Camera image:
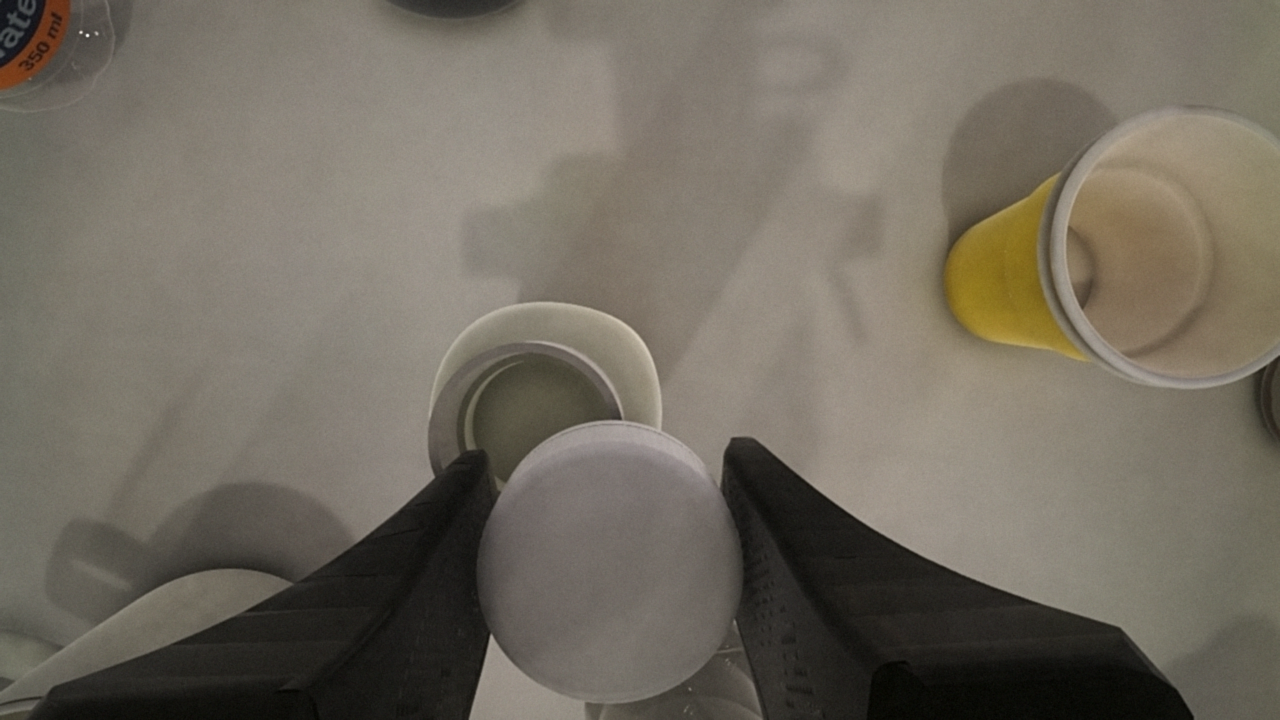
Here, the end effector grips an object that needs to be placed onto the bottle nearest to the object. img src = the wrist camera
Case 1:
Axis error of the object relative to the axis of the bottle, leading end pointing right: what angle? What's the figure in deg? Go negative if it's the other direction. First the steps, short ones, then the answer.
Leading end at (611, 536)
10 mm back along its center line: (611, 558)
If it were straight, that would be at (612, 554)
The difference has a component of 1.1 px left
At about 6.63 px/mm, that's 1.1 / 6.63 = 0.2 mm
Its tail end leans asin(0.2 / 10) = 1° that way, so its leading end points right
Answer: 1
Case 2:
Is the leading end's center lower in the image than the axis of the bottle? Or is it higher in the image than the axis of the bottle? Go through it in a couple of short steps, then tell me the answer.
Leading end at (611, 536), bottle at (526, 440)
Gap along the axis ≈ 4.1 mm
Pushed straight on, it lands at (611, 530)
Its miss has a component of 91.1 px toward the bottom of the picture
Scale that way ≈ 5.85 px/mm
Offset = 91.1 / 5.85 = 15.6 mm
Answer: lower
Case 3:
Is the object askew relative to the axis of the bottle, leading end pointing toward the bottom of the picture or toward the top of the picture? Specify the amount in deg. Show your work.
Leading end at (611, 536)
10 mm back along its center line: (611, 558)
If it were straight, that would be at (612, 554)
The difference has a component of 4.0 px toward the bottom of the picture
At about 6.59 px/mm, that's 4.0 / 6.59 = 0.6 mm
Its tail end leans asin(0.6 / 10) = 3° that way, so its leading end points toward the top of the picture
Answer: up, 3°
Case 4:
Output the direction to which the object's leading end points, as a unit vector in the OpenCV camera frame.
[-0.03, -0.07, 1.00]
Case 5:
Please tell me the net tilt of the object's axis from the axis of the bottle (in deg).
4°
